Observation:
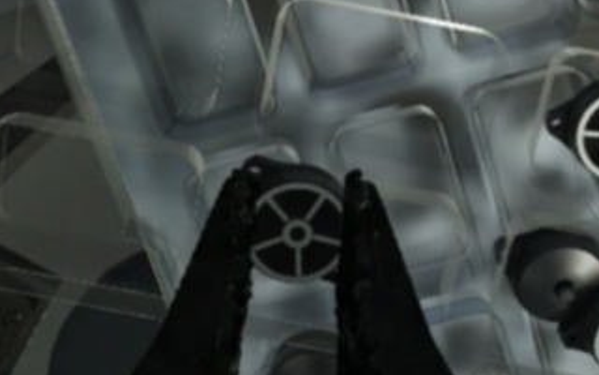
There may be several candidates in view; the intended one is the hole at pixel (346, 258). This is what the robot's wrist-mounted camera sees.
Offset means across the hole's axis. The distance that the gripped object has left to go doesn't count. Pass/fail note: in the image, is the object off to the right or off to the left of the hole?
Off to the left
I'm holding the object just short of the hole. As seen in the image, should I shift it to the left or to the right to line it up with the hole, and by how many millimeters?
To the right, 9.7 mm
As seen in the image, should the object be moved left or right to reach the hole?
Right
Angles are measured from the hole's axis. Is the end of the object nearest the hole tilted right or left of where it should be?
left
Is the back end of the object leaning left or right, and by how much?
Right, 6°
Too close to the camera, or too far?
Too close.
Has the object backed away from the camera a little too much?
No
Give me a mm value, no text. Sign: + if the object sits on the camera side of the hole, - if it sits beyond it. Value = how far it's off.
11.5
